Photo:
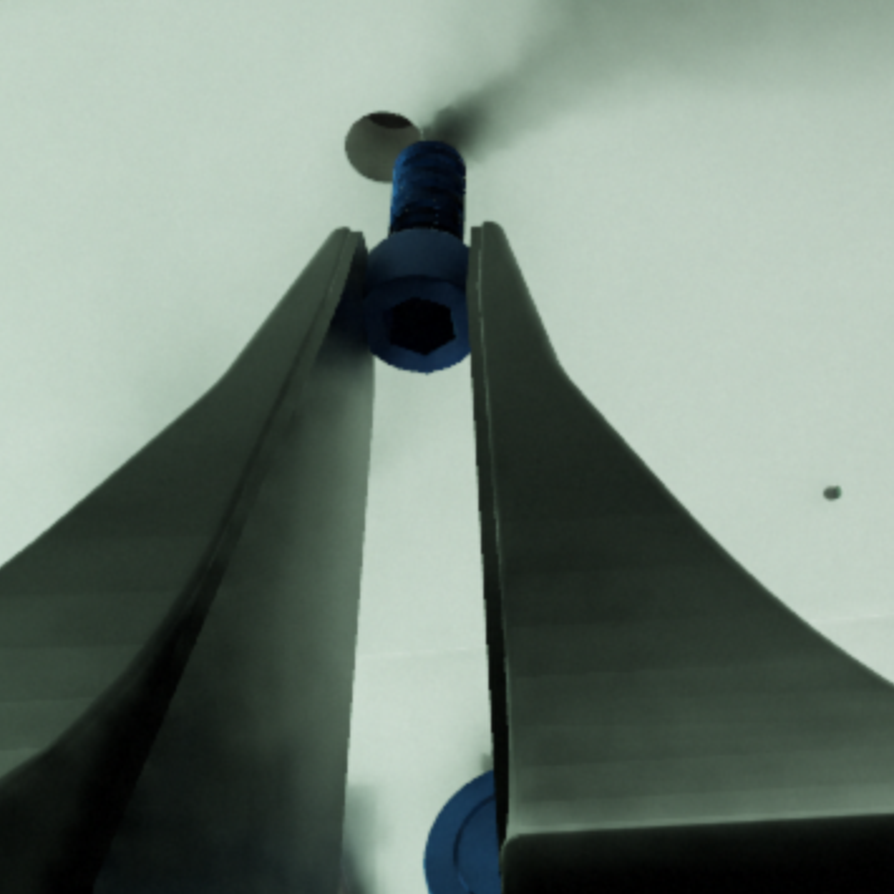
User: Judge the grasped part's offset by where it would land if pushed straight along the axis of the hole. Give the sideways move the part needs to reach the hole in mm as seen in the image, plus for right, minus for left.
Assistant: -5.4 mm

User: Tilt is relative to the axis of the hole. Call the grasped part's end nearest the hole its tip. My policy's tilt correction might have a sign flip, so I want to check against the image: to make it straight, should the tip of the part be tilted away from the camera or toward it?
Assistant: The tip should be tilted away from the camera.

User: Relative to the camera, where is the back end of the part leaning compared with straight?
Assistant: Away from the camera

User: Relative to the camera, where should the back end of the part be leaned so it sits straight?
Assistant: Toward the camera
